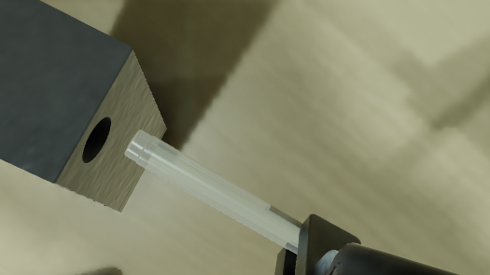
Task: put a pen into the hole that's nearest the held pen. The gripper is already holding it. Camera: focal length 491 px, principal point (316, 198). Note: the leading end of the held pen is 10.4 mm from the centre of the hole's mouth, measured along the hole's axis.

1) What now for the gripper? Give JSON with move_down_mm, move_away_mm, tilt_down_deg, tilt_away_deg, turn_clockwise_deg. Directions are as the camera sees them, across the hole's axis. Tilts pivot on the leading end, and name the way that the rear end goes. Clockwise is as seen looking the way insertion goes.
{"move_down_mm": 4.2, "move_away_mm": 2.6, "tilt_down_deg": -5, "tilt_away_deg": -9, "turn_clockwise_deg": 0}

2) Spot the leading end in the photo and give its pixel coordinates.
(132, 142)

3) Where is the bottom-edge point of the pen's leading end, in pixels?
(124, 155)

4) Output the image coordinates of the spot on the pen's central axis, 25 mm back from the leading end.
(202, 183)

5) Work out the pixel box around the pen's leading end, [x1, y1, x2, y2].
[123, 129, 140, 155]

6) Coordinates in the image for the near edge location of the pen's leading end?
(130, 141)

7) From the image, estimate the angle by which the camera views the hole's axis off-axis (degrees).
73

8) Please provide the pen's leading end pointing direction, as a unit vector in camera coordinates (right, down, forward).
[-0.82, -0.50, -0.26]

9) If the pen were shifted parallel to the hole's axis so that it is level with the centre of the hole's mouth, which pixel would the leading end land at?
(100, 126)

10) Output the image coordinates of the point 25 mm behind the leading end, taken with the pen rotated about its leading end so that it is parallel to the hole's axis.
(205, 177)

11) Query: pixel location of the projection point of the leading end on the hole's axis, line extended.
(127, 154)
